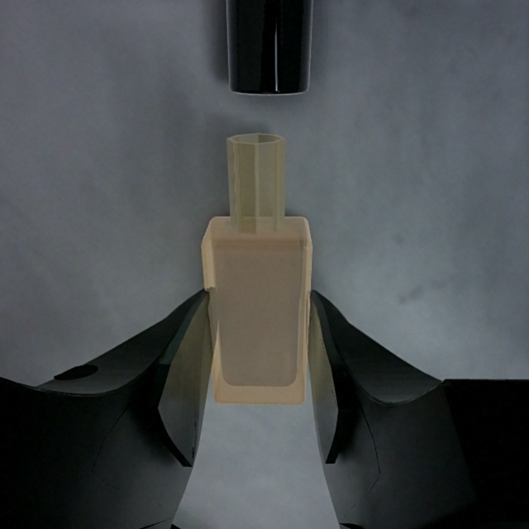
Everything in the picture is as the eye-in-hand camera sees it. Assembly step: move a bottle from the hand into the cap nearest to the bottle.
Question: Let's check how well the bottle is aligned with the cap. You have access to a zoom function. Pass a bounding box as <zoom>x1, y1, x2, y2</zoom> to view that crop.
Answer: <zoom>80, 70, 380, 370</zoom>
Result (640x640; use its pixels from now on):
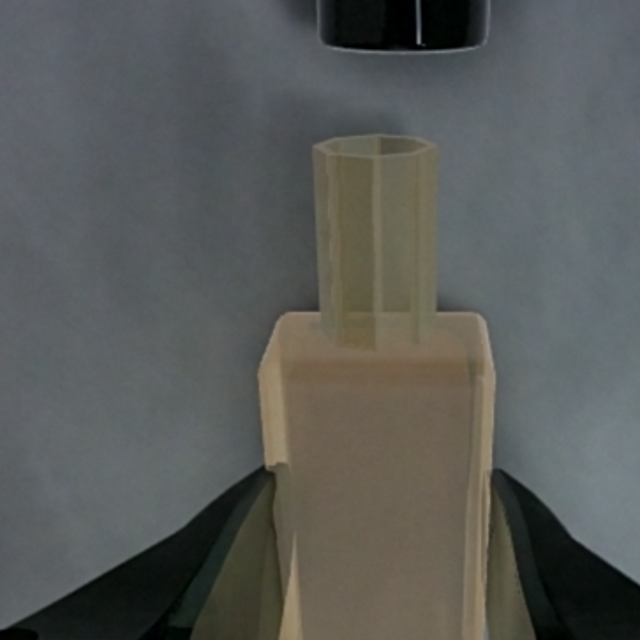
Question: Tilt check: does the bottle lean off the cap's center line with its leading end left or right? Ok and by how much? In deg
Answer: left, 1°
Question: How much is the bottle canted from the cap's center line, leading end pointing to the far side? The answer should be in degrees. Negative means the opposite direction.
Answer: 1
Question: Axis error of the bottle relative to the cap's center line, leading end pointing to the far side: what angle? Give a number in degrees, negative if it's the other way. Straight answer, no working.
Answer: 1
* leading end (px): (375,145)
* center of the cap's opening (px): (403,45)
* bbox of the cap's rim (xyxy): [331, 38, 474, 52]
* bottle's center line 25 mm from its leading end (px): (378,321)
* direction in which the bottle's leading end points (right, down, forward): [-0.01, -0.89, -0.45]
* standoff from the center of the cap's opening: 12.5 mm
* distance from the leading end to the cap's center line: 3.7 mm
